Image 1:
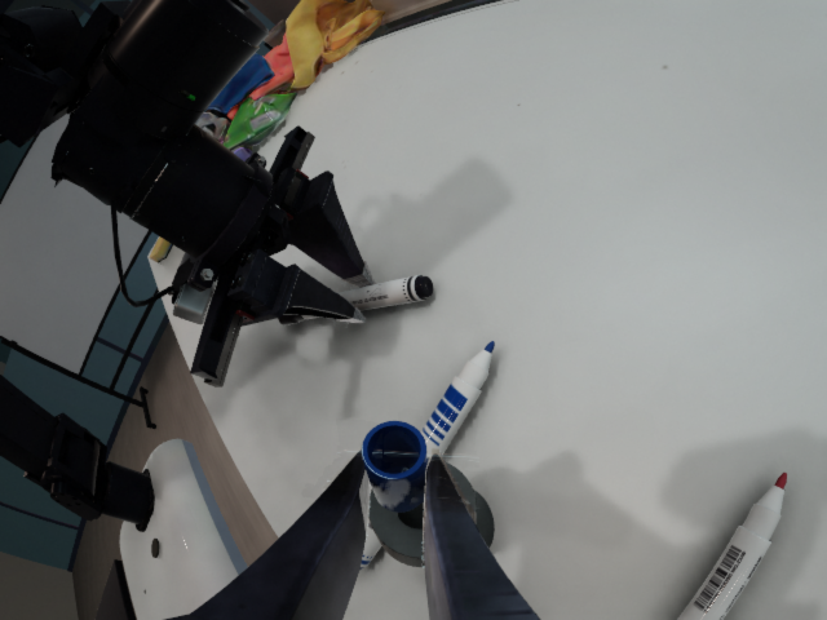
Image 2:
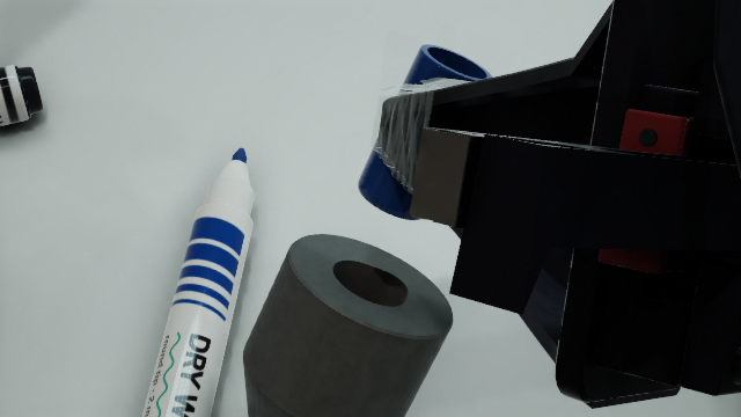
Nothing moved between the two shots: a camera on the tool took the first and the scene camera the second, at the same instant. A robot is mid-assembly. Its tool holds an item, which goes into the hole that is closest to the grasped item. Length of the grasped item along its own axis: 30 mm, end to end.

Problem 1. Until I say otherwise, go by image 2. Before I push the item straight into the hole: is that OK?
Not yet. Move the item 3.3 mm to the right and 4.7 mm away from the viewer. Then push it straight in.
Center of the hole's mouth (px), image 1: (422, 505)
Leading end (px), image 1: (403, 489)
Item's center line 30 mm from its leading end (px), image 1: (397, 449)
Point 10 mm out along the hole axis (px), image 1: (422, 497)
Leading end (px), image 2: (393, 201)
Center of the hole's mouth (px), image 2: (372, 282)
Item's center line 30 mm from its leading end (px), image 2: (458, 65)
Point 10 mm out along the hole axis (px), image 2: (392, 241)
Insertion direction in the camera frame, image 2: [-0.40, 0.84, 0.36]
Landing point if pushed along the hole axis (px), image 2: (353, 284)
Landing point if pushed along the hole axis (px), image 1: (405, 506)
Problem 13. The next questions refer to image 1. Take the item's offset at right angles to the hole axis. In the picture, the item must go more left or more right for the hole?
More right
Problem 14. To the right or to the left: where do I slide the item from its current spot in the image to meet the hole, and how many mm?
To the right, 5.7 mm
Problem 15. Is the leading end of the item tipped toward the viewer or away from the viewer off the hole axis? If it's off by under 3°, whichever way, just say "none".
none
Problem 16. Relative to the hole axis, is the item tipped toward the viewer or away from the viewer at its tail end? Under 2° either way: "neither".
neither
